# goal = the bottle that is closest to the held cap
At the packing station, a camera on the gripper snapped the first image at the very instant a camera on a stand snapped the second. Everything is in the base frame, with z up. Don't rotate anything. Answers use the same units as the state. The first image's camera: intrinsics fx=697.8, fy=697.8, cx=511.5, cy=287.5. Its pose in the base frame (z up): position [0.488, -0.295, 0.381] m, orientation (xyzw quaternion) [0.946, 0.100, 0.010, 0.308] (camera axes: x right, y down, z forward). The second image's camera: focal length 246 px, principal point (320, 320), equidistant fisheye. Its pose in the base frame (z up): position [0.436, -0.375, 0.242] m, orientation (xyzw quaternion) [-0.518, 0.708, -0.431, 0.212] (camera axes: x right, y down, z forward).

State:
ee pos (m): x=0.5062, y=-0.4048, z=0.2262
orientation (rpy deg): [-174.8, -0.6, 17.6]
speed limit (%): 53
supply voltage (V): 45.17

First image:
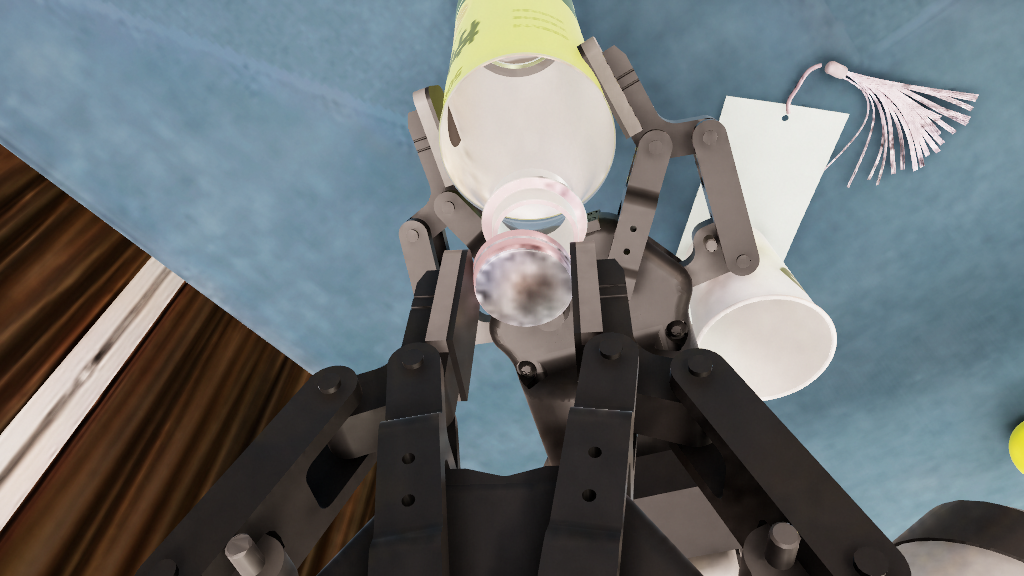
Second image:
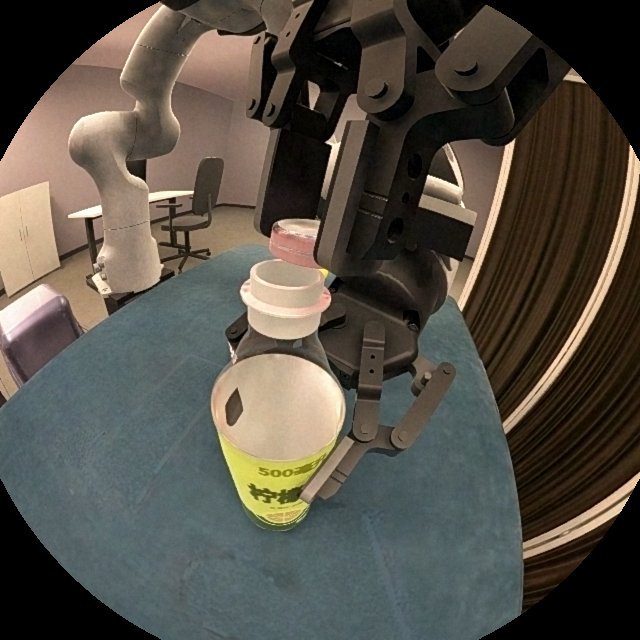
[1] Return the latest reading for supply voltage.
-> 45.17 V
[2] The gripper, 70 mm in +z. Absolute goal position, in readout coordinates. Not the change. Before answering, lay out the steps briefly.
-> Now at x=0.5062, y=-0.4048, z=0.2262
Move by x=0.0000, y=0.0000, z=0.0700
x: 0.5062 + 0.0000 = 0.5062
y: -0.4048 + 0.0000 = -0.4048
z: 0.2262 + 0.0700 = 0.2962
So: x=0.5062, y=-0.4048, z=0.2962
